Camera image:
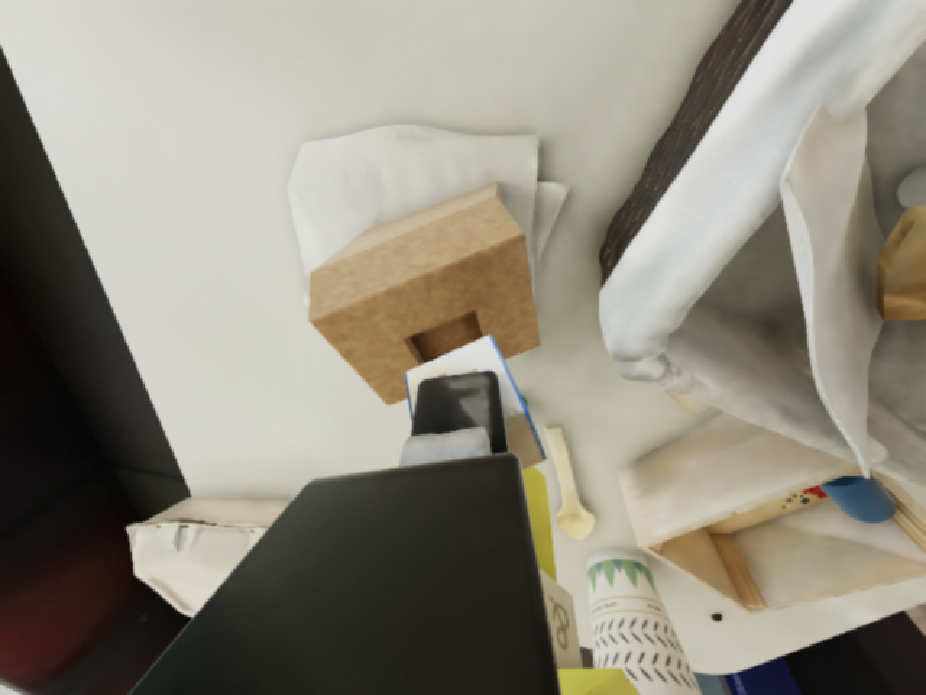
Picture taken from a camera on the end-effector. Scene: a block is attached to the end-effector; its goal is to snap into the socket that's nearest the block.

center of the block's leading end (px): [462, 380]
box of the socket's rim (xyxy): [402, 309, 491, 380]
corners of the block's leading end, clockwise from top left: [402, 372], [490, 332], [513, 387], [439, 419]
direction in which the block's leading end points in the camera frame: [-0.24, -0.65, 0.72]
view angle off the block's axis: 49°
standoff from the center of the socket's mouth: 29.2 mm
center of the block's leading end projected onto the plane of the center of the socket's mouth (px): [443, 322]
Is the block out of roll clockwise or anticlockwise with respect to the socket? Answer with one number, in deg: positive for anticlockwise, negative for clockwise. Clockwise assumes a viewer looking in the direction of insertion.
3
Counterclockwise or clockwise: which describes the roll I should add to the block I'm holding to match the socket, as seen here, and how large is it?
Clockwise, 3°.
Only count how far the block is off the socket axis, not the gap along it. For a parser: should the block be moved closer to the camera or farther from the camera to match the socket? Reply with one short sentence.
It should be moved farther from the camera.
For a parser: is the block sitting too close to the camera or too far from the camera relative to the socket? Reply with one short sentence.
It is too close to the camera.
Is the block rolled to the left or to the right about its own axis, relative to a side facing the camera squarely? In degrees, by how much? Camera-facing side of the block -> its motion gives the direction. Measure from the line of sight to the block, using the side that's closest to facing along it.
left, 8°
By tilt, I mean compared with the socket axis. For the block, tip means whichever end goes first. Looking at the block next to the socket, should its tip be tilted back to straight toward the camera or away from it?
Its tip should be tilted back toward the camera.
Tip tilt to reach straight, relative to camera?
6° toward the camera.
